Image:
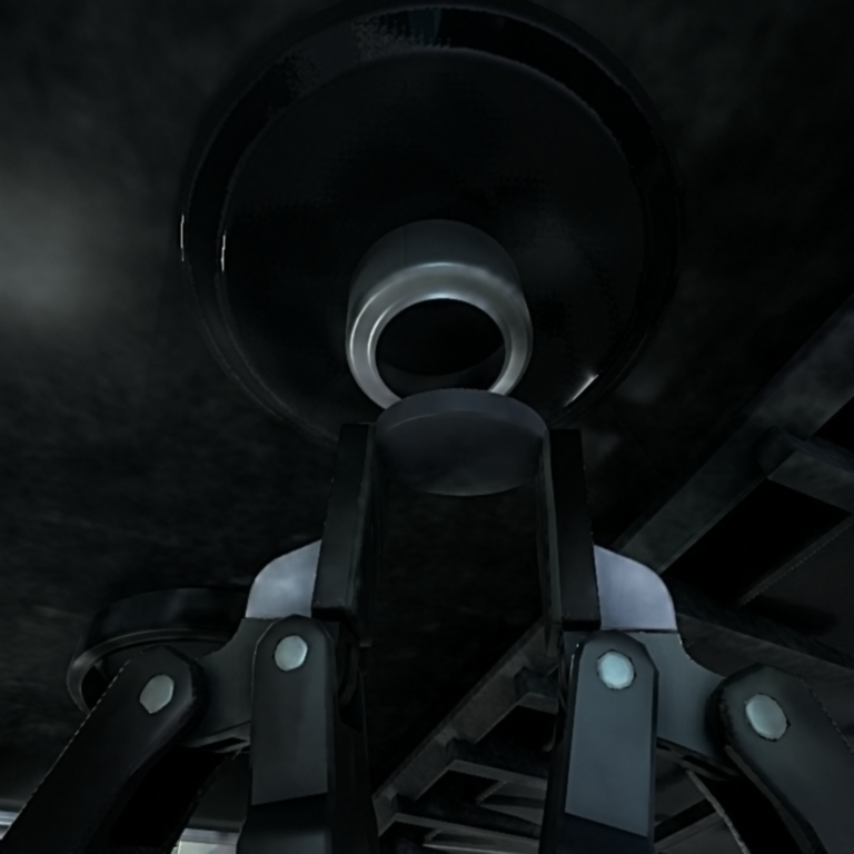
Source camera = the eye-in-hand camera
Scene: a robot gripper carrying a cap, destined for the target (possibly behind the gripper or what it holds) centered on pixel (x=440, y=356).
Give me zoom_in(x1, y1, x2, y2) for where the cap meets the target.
zoom_in(260, 210, 670, 620)
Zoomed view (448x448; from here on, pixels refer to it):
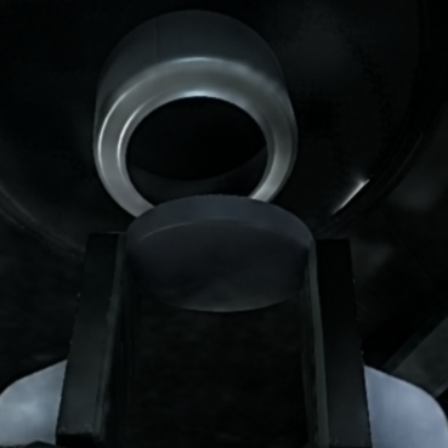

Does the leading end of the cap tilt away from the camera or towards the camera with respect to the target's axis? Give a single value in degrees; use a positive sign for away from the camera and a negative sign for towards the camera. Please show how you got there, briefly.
Leading end at (218, 245)
10 mm back along its center line: (217, 294)
If it were straight, that would be at (222, 283)
The difference has a component of 13.3 px away from the camera
At about 4.12 px/mm, that's 13.3 / 4.12 = 3.2 mm
Its rear end leans asin(3.2 / 10) = 19° that way, so its leading end points towards the camera
Answer: -19

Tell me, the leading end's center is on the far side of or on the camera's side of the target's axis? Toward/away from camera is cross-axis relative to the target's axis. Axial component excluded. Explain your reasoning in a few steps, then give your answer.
Leading end at (218, 245), target at (197, 159)
Gap along the axis ≈ 27.0 mm
Pushed straight on, it lands at (207, 165)
Its miss has a component of 7.5 px away from the camera
Scale that way ≈ 3.91 px/mm
Offset = 7.5 / 3.91 = 1.9 mm
Answer: Far side

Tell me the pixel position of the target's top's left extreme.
(121, 168)

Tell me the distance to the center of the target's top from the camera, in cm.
14.0 cm

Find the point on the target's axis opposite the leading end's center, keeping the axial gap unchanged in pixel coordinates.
(206, 239)

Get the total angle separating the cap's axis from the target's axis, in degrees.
20
